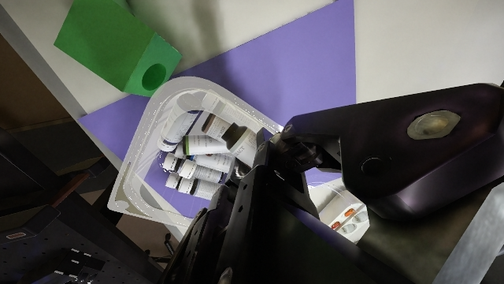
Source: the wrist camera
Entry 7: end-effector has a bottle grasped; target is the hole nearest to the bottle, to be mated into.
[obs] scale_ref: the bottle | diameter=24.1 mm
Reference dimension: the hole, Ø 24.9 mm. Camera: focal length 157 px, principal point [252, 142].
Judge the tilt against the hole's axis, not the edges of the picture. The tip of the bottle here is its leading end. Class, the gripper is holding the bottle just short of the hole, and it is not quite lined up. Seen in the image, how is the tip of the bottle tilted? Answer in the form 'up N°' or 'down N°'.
up 4°
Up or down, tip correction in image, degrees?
Down 4°
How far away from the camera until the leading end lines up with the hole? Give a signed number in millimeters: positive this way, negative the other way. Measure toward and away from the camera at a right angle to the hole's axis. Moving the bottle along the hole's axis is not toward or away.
13.6
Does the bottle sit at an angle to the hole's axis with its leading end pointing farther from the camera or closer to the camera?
closer
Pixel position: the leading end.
[227, 129]
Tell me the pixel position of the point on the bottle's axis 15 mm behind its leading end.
[242, 142]
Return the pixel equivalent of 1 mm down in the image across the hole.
1.2
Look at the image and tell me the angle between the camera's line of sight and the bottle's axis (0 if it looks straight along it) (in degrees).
88
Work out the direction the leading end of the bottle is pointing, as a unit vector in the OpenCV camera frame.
[-0.76, -0.63, -0.14]
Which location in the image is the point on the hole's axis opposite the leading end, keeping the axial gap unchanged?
[228, 130]
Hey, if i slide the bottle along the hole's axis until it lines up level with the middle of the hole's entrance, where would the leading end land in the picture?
[144, 71]
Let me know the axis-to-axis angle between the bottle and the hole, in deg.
5
